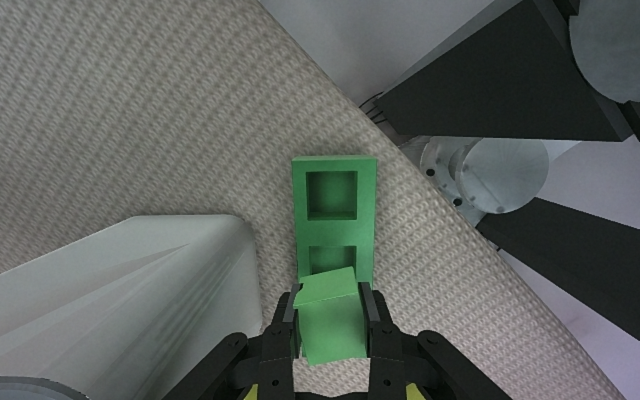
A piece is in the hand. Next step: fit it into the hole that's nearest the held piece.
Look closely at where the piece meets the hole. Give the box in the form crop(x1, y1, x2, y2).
crop(270, 230, 410, 370)
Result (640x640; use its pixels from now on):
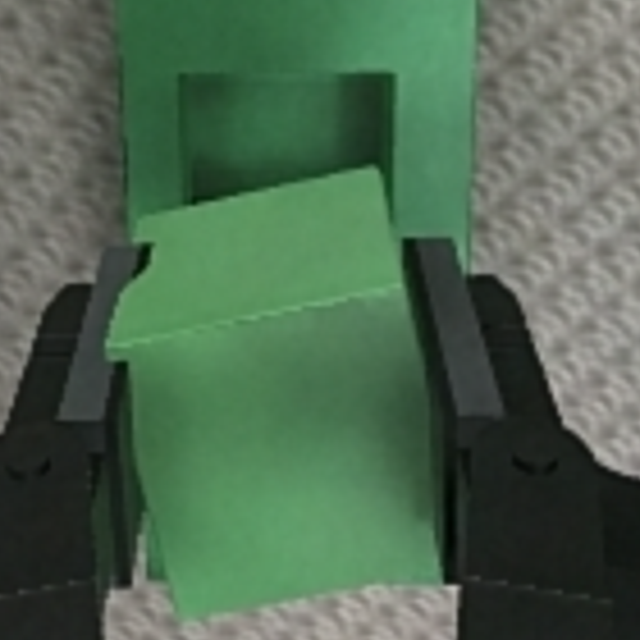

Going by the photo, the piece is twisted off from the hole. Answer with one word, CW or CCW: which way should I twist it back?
CW

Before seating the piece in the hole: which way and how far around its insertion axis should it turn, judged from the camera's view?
clockwise 13°

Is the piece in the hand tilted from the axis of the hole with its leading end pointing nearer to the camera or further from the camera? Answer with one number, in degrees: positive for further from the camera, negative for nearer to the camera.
8

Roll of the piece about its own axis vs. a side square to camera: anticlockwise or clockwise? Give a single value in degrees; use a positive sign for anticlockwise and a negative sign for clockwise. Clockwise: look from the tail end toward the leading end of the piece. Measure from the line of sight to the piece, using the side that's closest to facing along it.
12

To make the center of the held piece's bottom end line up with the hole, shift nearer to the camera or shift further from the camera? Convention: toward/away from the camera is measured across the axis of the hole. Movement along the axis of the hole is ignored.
Nearer

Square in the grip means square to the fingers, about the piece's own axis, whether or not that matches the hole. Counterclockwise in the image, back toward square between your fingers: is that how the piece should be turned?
No

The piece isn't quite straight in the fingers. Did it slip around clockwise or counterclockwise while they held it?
It slipped around counterclockwise, 11 degrees.
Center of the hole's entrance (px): (287, 170)
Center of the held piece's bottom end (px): (285, 302)
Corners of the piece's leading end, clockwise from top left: (138, 215), (377, 162), (432, 389), (197, 437)
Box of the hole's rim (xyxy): [176, 71, 395, 263]
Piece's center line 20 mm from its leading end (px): (287, 380)
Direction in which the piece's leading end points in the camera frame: [0.04, -0.12, 0.99]
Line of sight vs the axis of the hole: 30 degrees
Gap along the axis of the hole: 3.40 cm
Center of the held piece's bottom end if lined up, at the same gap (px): (291, 290)
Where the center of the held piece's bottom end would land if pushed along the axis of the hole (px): (282, 180)
